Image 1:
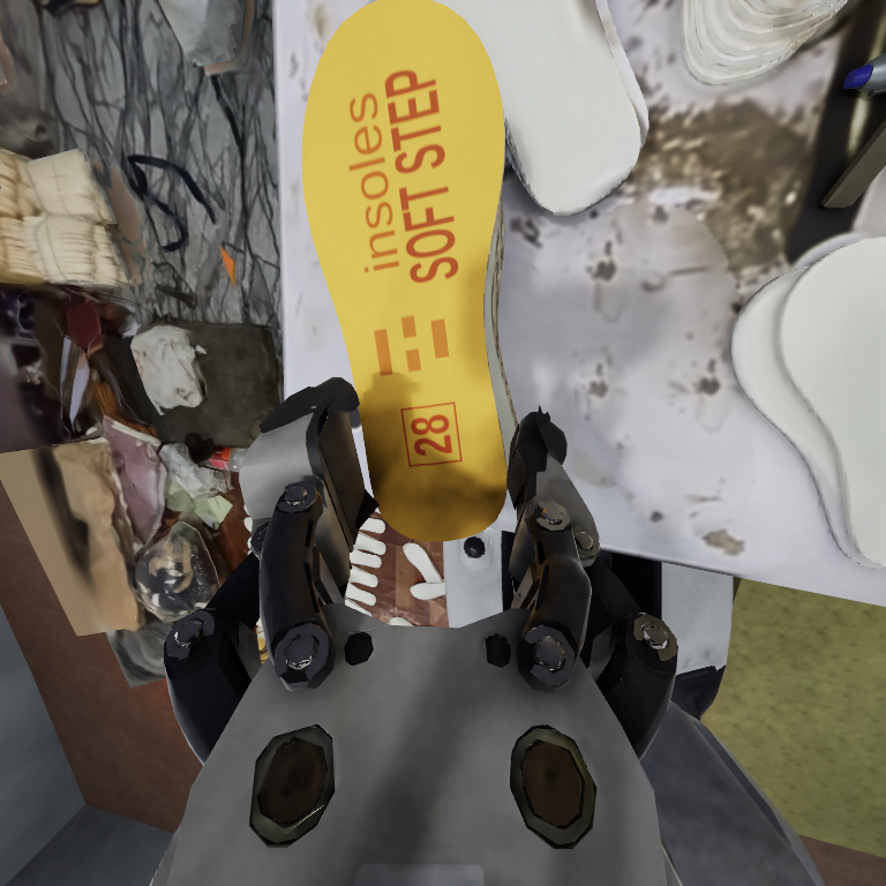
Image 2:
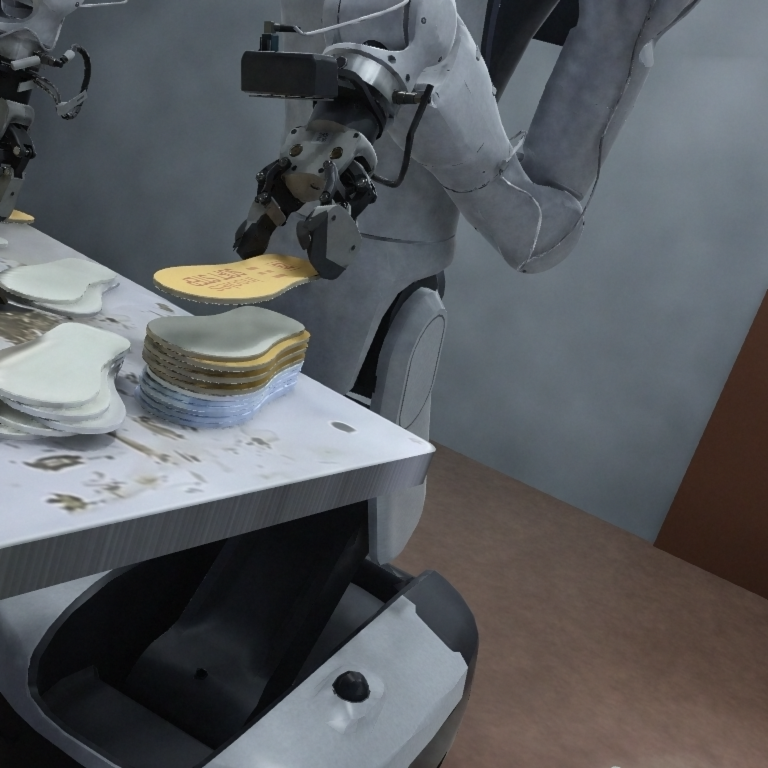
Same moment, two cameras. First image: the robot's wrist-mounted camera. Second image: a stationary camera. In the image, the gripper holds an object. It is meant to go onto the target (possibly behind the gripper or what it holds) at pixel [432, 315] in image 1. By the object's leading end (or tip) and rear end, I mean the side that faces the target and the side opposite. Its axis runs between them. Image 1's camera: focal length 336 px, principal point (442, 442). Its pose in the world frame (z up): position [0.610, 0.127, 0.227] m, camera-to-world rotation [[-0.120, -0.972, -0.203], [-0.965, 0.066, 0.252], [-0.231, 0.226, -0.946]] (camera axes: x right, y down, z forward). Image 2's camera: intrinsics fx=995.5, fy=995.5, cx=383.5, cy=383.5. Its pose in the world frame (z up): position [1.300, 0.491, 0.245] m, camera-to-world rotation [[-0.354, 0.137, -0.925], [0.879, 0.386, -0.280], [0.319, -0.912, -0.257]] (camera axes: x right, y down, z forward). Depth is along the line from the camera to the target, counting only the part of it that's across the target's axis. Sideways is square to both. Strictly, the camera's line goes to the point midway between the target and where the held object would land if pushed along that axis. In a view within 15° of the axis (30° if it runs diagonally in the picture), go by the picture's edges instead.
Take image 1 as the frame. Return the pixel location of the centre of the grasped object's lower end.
(408, 300)
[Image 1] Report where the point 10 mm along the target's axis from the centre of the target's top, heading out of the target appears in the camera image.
(426, 312)
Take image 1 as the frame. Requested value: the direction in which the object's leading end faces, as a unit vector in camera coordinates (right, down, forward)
[0.14, -0.14, 0.98]
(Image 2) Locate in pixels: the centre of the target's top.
(240, 329)
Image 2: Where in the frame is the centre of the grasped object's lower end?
(253, 280)
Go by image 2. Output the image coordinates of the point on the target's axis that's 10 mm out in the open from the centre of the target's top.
(243, 317)
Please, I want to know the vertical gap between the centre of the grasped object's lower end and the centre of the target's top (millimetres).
39
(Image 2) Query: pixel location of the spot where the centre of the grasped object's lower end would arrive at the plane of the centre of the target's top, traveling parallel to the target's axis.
(238, 329)
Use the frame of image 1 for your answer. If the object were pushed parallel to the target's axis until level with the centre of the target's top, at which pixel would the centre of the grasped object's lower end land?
(433, 314)
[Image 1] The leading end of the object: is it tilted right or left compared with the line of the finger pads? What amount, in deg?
8 deg right
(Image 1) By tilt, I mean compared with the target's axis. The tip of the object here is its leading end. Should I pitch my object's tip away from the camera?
No.
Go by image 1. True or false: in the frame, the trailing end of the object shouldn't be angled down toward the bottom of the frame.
False
